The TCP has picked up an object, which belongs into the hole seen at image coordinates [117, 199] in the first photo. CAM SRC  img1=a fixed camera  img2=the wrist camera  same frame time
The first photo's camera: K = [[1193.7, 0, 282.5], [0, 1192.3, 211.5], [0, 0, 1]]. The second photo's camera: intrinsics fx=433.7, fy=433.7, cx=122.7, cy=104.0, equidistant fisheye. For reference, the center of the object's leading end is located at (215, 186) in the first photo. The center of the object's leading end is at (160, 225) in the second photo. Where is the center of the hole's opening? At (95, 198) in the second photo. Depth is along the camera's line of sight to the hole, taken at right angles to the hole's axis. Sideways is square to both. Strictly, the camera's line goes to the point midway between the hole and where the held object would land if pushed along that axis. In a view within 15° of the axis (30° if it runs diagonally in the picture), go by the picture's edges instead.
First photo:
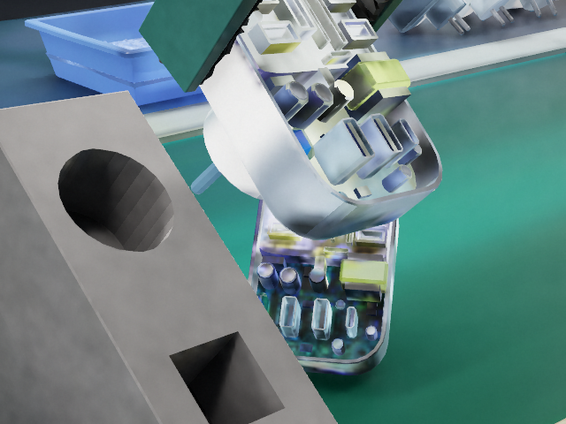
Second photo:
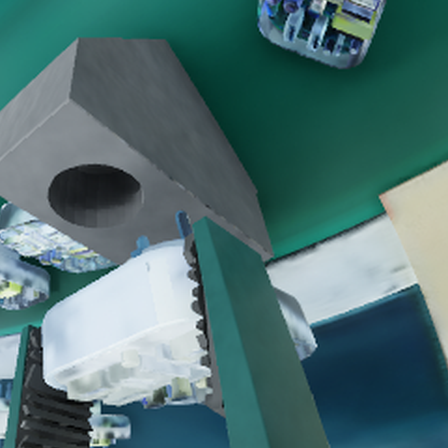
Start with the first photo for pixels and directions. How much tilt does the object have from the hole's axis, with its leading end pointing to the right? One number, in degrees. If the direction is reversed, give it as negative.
-6
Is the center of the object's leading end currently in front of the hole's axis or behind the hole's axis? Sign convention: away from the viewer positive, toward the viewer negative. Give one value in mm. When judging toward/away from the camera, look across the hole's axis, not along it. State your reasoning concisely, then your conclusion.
The first photo: leading end at (215, 186), hole at (117, 199)
The second photo: leading end at (160, 225), hole at (95, 198)
Let g be the gap along the axis, d the offset away from the first photo's camera, and s the offset to the right in the first photo
s ≈ 22.7 mm
In the first photo it looks 20.9 mm out along the axis: 0.71 g + 0.7 d - 0.03 s = 20.9
In the second photo it looks 9.1 mm out along the axis: 0.75 g - 0.65 d + 0.13 s = 9.1
Solving: g = 18.6 mm, d = 12.0 mm
Answer: 12.0
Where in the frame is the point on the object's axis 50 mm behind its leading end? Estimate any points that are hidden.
(310, 95)
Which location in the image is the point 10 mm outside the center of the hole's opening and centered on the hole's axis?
(130, 180)
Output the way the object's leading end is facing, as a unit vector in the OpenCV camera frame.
[-0.59, 0.52, 0.62]
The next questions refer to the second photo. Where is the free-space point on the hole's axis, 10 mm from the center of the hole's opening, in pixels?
(94, 217)
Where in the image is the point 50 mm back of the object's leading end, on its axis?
(189, 347)
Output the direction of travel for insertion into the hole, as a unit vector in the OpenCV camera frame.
[-0.02, -0.59, 0.81]
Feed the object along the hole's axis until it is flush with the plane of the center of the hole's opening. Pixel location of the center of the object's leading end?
(157, 189)
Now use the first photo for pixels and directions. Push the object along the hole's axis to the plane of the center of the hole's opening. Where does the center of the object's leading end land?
(189, 219)
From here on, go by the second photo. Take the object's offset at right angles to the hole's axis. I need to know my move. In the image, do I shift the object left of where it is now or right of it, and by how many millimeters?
Left of it, 25.2 mm
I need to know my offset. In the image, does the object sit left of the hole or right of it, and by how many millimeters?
Right of it, 25.2 mm
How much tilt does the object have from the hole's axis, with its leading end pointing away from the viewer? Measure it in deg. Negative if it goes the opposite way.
-1
